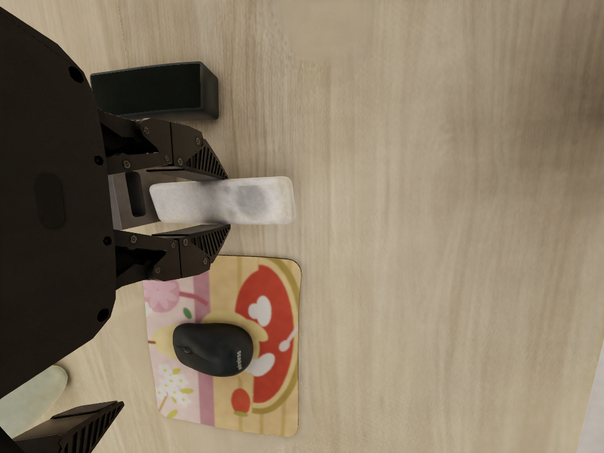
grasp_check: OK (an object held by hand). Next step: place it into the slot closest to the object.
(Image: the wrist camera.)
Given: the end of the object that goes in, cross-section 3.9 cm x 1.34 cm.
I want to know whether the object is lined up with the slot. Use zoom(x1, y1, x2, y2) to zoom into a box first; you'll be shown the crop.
zoom(60, 90, 330, 360)
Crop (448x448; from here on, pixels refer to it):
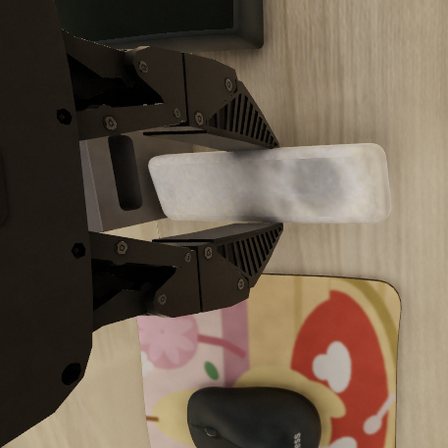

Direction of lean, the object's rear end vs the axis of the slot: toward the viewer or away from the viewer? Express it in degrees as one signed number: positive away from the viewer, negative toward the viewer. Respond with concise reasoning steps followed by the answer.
If it were straight, the object would be seen about 50° from end-on
It's seen about 38° from end-on
Its rear end leans 50 - 38 = 12° toward the viewer, so its leading end points away from the viewer
Answer: -12

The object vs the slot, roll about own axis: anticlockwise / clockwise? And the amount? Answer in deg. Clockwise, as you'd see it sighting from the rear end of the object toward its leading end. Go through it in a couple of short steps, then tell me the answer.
Across its leading end, its midline runs from (153, 160) to (170, 213)
Matched to the slot, that would run from (158, 160) to (166, 214)
So it's rolled about 10° anticlockwise
Answer: 10° anticlockwise

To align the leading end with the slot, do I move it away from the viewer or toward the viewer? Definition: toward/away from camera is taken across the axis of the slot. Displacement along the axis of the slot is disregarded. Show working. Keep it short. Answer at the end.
Leading end at (162, 187), slot at (126, 173)
Gap along the axis ≈ 4.2 mm
Pushed straight in, it lands at (156, 187)
Its miss has a component of 28.1 px away from the viewer
Scale that way ≈ 1.41 px/mm
Offset = 28.1 / 1.41 = 19.9 mm
Answer: toward

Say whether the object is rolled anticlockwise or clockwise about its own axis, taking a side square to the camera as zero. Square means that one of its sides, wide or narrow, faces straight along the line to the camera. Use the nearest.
anticlockwise

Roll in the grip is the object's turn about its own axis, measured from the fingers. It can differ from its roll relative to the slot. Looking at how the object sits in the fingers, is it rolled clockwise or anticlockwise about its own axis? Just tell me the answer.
anticlockwise

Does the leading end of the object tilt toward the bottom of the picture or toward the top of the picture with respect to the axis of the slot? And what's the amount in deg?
0°

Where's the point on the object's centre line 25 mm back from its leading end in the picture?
(193, 187)

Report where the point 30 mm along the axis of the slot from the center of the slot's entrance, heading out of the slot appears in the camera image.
(175, 171)

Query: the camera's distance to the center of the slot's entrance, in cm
25.7 cm
